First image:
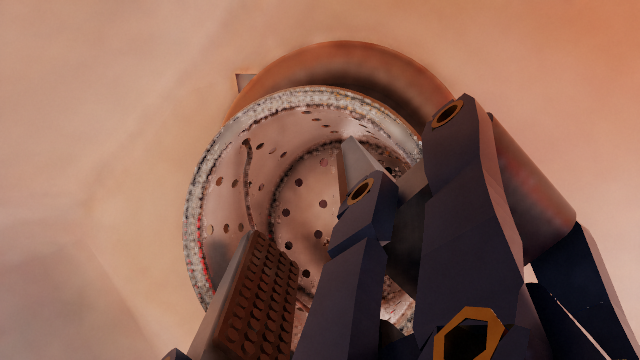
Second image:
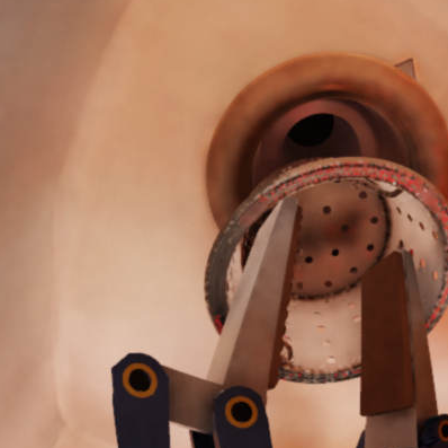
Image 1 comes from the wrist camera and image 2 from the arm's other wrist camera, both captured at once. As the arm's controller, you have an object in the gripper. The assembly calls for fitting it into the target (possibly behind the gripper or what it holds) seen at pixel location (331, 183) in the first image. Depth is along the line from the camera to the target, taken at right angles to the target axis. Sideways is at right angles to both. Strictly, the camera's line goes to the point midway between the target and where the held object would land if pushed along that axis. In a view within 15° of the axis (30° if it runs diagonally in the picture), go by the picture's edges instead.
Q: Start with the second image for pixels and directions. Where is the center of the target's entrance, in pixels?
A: (337, 188)

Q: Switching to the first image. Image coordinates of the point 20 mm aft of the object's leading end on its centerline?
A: (328, 225)

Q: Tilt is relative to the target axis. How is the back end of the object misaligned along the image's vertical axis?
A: Tilted up

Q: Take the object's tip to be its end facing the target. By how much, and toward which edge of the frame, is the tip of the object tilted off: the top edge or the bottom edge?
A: 7.0° toward the bottom edge

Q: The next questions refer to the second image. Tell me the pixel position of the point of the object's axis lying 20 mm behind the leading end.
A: (328, 259)

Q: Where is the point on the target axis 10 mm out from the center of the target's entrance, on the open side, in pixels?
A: (340, 196)

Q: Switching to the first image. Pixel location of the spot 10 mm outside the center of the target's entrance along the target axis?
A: (323, 184)

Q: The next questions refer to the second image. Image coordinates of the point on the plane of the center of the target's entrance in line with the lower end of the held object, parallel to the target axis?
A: (314, 218)

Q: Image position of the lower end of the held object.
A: (317, 235)

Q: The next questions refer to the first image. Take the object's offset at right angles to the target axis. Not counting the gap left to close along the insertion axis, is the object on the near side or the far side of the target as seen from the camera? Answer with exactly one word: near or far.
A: near

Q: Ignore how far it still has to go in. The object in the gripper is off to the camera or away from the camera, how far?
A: To the camera, 4.5 mm.

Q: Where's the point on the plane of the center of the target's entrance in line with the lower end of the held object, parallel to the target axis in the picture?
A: (356, 218)

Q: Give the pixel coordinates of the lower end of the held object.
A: (346, 223)

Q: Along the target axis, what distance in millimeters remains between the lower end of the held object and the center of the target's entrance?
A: 15.2 mm
